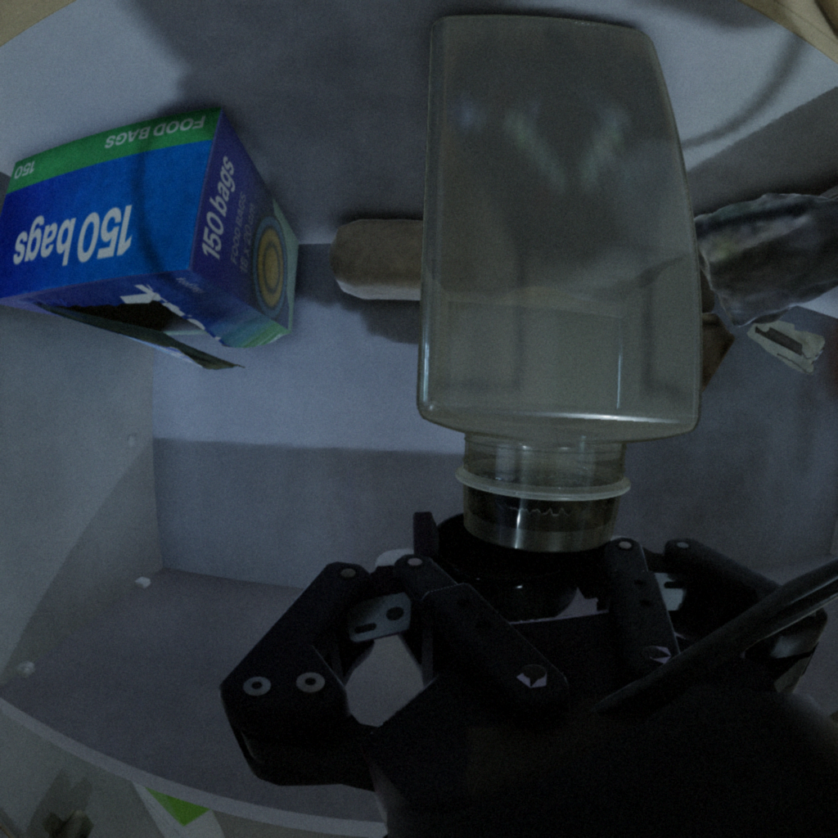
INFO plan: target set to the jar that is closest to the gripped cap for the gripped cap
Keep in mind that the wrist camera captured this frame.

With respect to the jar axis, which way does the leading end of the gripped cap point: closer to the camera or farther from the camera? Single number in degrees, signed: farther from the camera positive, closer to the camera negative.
-9

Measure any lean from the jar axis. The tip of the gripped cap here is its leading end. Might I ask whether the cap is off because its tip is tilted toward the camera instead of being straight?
Yes

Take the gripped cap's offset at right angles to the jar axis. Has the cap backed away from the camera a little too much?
Yes

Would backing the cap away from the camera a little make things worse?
Yes

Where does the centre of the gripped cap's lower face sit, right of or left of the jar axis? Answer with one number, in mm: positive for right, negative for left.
-10.2

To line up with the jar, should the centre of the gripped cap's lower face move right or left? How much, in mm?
10.2 mm right

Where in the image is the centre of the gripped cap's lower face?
(506, 538)

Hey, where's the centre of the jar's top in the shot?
(538, 526)

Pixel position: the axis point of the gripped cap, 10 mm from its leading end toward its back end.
(504, 562)

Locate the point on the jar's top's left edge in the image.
(463, 519)

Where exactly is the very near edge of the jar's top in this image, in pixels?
(539, 552)

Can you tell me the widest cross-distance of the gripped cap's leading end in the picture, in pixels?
155

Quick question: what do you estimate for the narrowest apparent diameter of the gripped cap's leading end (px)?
73

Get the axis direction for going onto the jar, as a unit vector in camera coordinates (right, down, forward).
[0.04, -1.00, -0.06]

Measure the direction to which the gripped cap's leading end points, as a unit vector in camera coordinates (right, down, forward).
[-0.01, -0.98, -0.20]

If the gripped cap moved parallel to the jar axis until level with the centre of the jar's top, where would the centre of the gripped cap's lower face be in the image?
(509, 515)

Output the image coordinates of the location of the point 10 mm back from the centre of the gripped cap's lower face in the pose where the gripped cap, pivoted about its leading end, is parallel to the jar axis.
(504, 564)
